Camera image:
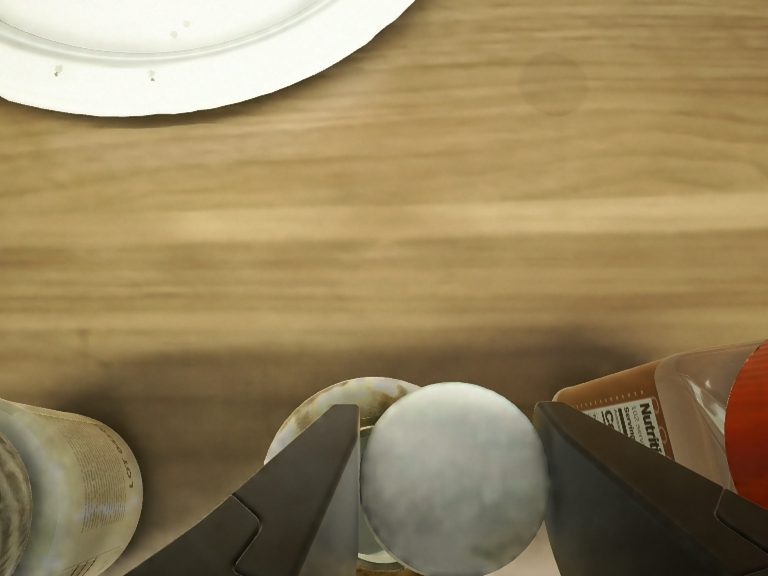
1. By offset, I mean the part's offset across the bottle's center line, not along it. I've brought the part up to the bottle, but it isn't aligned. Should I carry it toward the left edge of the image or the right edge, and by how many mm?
The left edge, 9.4 mm
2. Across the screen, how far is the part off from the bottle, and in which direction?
9.4 mm to the right
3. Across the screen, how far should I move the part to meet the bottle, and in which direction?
9.4 mm to the left
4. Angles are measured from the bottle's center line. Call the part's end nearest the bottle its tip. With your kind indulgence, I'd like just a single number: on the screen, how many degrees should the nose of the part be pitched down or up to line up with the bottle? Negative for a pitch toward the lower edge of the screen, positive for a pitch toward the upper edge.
+5.1°
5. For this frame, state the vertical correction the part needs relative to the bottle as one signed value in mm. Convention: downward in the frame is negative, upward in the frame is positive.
-2.3 mm
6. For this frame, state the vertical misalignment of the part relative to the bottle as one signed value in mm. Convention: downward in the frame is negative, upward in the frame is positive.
+2.3 mm
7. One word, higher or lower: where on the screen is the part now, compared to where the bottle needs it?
higher
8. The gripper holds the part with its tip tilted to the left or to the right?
The tip is tilted to the right.
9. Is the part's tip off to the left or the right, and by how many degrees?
The right, 4.4°
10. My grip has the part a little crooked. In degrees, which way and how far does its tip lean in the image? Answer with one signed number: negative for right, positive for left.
-4.4°
